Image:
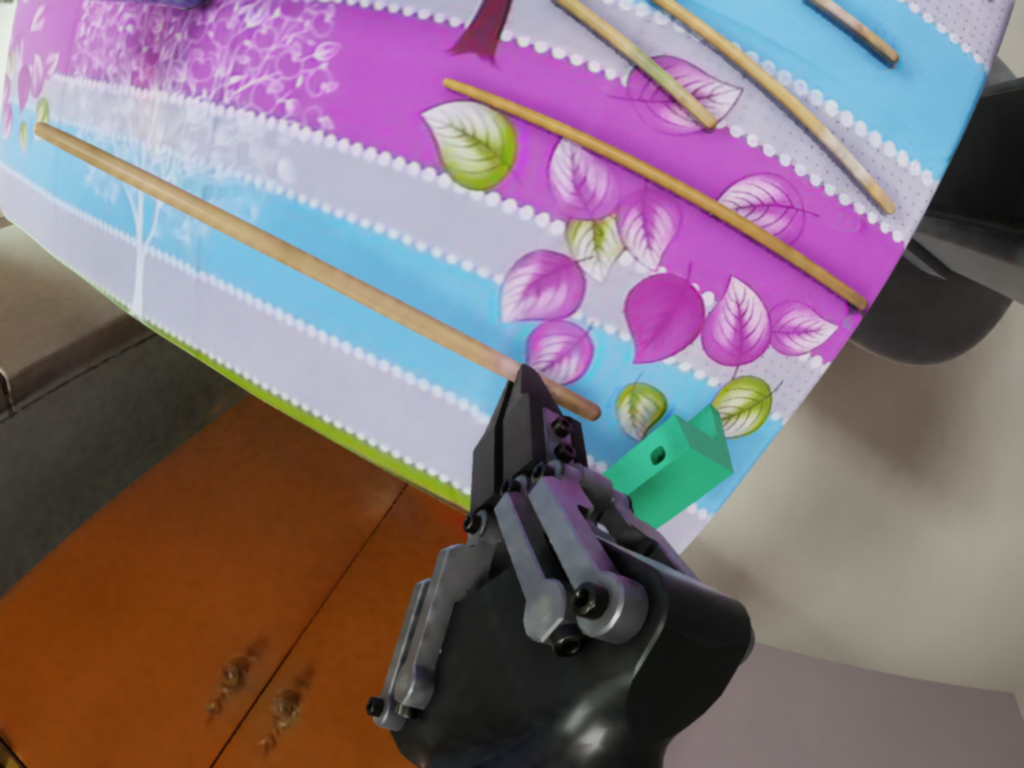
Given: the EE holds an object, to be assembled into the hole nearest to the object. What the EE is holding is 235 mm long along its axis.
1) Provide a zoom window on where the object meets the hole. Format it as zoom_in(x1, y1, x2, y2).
zoom_in(520, 310, 680, 470)
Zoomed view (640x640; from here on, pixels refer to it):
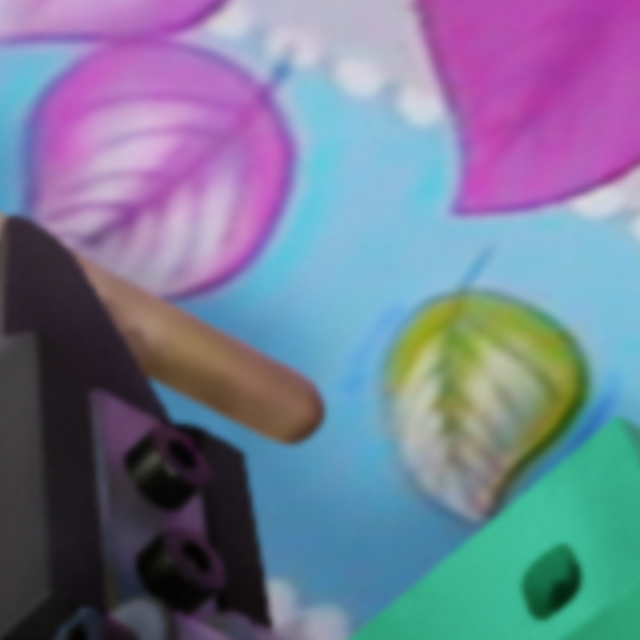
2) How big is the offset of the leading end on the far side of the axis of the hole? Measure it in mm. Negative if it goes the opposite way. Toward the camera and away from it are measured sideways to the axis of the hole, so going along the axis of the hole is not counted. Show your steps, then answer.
Leading end at [312, 420], hole at [551, 581]
Gap along the axis ≈ 30.8 mm
Pushed straight in, it lands at [508, 527]
Its miss has a component of 63.4 px farther from the camera
Scale that way ≈ 6.54 px/mm
Offset = 63.4 / 6.54 = 9.7 mm
Final answer: 9.7
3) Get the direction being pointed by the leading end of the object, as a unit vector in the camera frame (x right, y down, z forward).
[0.80, 0.41, 0.44]
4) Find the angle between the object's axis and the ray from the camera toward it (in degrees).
54
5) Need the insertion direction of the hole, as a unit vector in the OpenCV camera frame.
[0.79, 0.41, 0.46]
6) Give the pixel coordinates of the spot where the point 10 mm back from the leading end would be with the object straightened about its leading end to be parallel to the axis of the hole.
[240, 381]
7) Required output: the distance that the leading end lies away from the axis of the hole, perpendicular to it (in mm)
10.1
